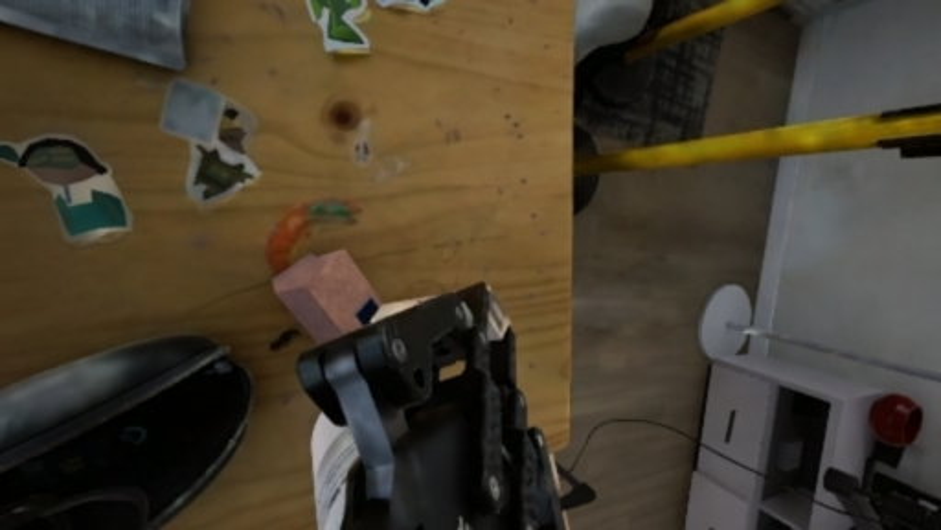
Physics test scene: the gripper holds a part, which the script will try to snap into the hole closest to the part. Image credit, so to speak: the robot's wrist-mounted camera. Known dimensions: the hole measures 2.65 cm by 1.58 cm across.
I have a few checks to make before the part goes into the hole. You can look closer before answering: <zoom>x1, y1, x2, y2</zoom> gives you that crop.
<zoom>330, 240, 530, 440</zoom>
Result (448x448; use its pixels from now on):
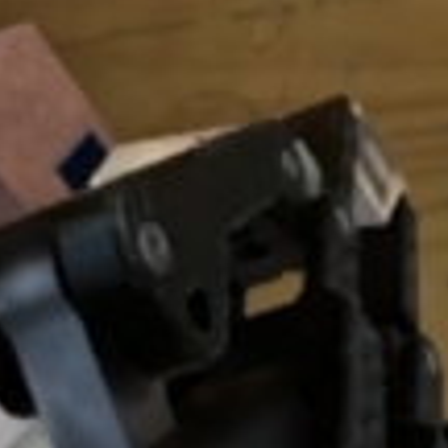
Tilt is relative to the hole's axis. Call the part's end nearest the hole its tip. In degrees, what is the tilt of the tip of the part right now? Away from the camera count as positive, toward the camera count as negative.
-2.4°
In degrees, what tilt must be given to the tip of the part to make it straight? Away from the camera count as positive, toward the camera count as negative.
+2.4°
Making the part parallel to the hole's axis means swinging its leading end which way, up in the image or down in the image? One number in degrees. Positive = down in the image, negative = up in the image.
-1.3
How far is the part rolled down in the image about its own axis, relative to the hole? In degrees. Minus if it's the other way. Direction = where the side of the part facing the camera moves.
2.6
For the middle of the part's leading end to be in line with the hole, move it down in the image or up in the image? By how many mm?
up, 3.8 mm
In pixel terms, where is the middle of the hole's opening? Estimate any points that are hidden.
(101, 186)
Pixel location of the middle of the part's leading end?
(128, 198)
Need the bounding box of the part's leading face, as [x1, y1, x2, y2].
[86, 145, 166, 250]
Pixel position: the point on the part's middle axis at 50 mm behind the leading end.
(282, 178)
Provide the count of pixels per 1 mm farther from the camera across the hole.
2.9
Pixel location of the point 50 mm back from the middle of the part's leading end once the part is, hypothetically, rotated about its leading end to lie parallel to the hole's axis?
(277, 183)
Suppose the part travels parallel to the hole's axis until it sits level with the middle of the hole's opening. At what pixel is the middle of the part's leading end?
(93, 201)
